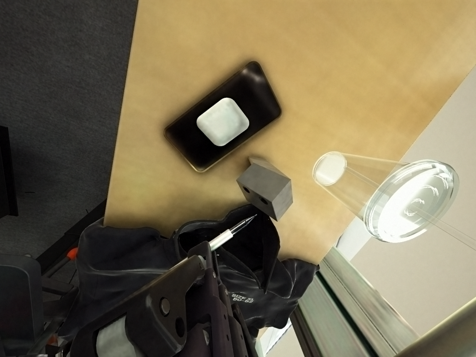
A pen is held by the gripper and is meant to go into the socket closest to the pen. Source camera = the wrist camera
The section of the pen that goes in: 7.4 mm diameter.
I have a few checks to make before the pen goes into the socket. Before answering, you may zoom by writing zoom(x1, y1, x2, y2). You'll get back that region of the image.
zoom(200, 180, 300, 280)
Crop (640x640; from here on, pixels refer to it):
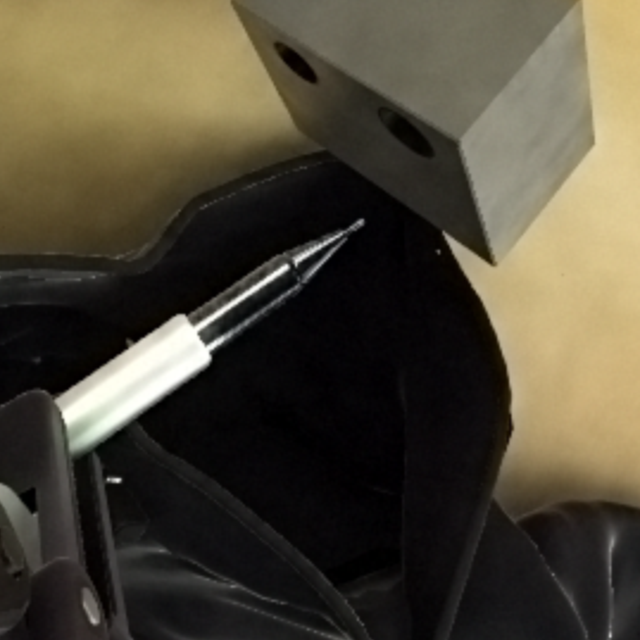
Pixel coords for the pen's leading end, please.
(362, 220)
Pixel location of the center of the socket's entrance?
(405, 132)
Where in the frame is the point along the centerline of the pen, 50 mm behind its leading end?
(117, 394)
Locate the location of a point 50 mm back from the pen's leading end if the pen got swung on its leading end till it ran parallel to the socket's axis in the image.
(161, 453)
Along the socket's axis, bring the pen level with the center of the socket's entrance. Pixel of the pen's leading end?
(418, 156)
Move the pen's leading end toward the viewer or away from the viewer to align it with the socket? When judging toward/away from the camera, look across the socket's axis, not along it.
Toward
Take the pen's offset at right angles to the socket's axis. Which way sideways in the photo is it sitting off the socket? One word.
right
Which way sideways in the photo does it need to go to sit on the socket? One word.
left
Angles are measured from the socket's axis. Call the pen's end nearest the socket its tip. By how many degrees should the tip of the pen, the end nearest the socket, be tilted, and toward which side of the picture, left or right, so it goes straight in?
13° to the left
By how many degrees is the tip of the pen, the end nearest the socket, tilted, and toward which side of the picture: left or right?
13° to the right
